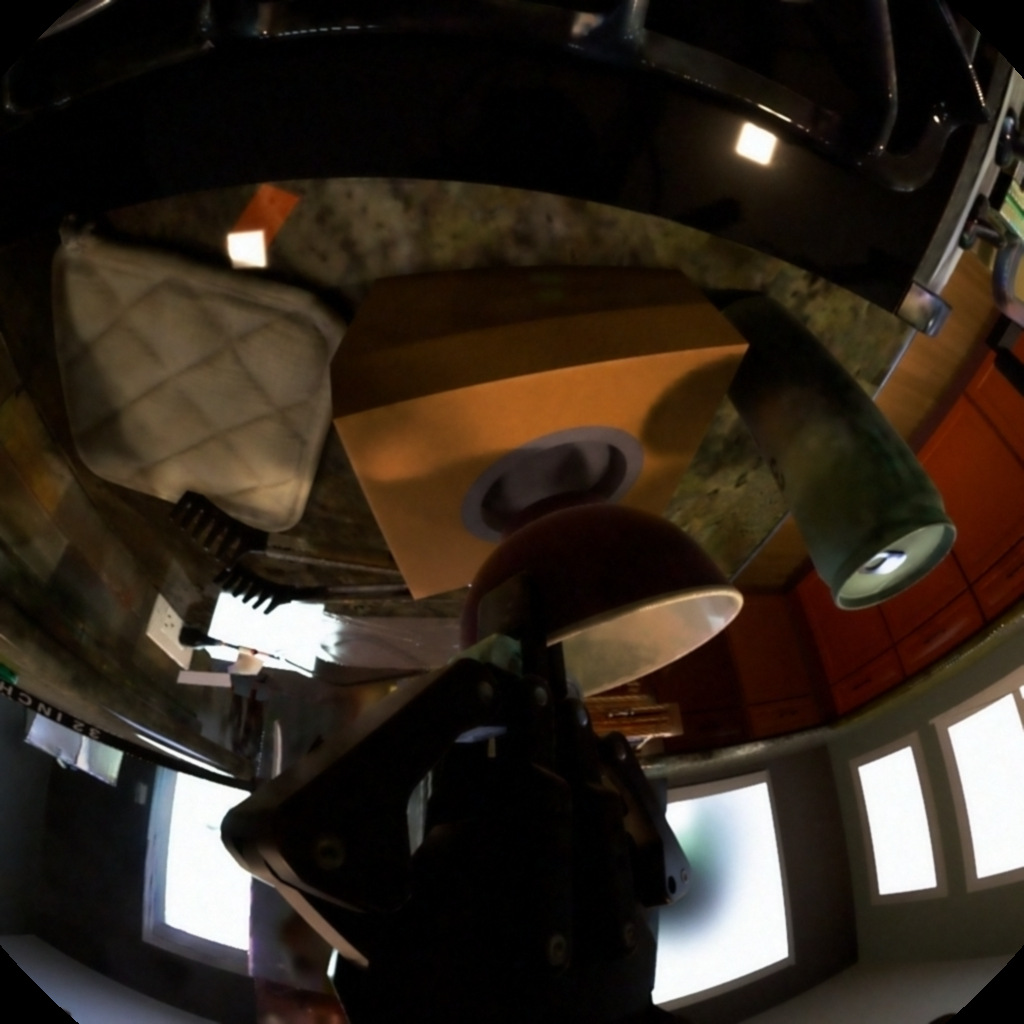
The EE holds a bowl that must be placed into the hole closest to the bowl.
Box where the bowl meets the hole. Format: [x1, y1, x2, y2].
[360, 390, 750, 780]
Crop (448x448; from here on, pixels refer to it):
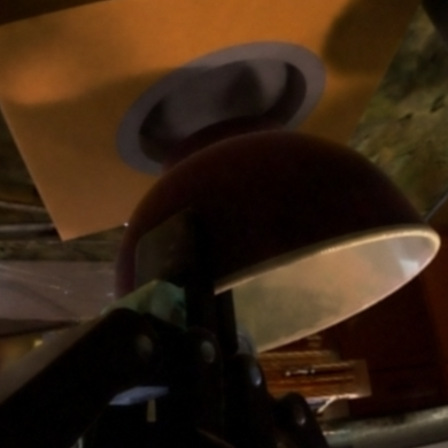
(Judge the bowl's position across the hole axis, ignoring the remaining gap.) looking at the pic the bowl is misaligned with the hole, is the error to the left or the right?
to the left
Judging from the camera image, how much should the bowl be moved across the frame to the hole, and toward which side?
6 mm toward the right
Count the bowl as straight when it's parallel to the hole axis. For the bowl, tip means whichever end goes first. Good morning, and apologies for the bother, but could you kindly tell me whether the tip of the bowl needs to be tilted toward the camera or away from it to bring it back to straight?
Toward
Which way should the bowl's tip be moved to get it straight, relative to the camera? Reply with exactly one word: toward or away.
toward
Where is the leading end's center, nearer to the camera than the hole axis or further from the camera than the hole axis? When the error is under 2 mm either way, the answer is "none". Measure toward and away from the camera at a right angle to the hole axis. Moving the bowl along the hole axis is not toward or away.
Further
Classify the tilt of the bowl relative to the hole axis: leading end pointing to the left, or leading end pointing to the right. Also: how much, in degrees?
Right, 1.2°
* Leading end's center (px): [225, 158]
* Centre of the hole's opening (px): [225, 118]
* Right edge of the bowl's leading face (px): [287, 133]
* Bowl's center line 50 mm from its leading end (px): [269, 277]
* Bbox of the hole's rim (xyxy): [138, 58, 306, 166]
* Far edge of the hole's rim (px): [238, 154]
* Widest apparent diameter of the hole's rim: 179 px
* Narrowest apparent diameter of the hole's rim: 89 px
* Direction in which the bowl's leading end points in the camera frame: [-0.26, -0.79, 0.55]
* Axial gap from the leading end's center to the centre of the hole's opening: 14 mm
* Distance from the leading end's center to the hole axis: 7 mm
